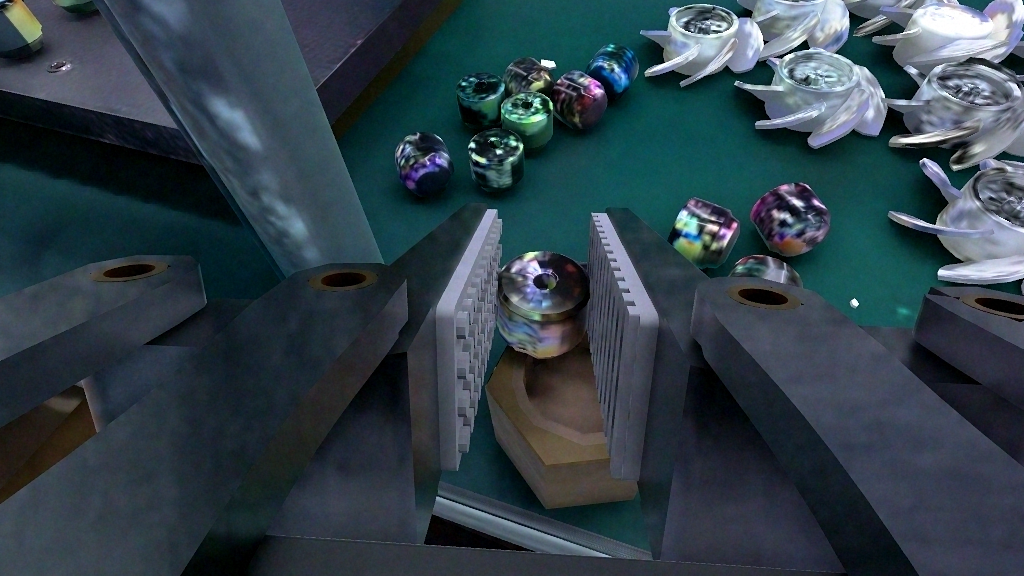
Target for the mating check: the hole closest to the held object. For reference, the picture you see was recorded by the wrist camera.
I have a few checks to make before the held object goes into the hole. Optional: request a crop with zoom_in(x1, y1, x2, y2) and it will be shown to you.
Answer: zoom_in(340, 210, 650, 520)
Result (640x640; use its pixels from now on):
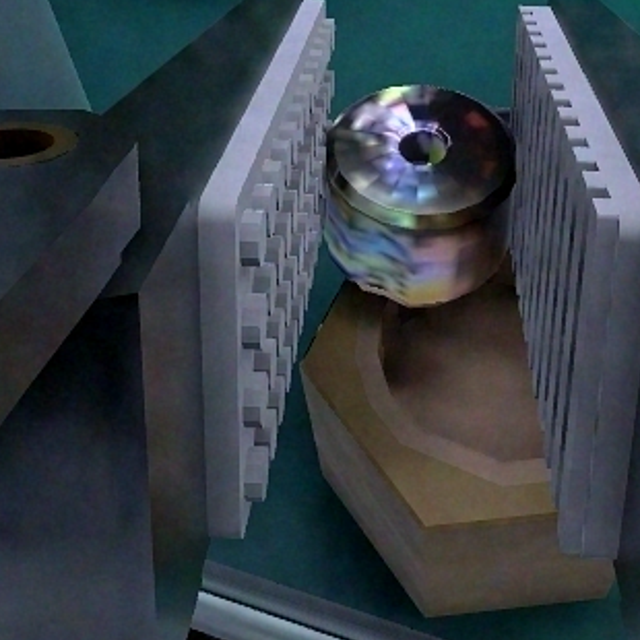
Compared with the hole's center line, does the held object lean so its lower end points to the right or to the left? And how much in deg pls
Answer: 3° left
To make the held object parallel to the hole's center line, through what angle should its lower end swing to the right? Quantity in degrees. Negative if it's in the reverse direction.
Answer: 3
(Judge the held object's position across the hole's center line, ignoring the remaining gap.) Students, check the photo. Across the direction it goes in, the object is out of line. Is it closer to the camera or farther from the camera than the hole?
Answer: Farther
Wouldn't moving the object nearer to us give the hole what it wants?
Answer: Yes
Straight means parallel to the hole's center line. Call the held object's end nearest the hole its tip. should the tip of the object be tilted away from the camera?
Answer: yes
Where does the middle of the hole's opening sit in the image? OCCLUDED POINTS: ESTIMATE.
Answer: (503, 340)
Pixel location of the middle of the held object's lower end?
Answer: (413, 256)
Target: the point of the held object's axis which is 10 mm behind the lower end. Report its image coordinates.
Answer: (418, 194)
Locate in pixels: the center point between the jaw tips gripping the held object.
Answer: (422, 114)
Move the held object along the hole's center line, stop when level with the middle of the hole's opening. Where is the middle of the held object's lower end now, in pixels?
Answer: (413, 260)
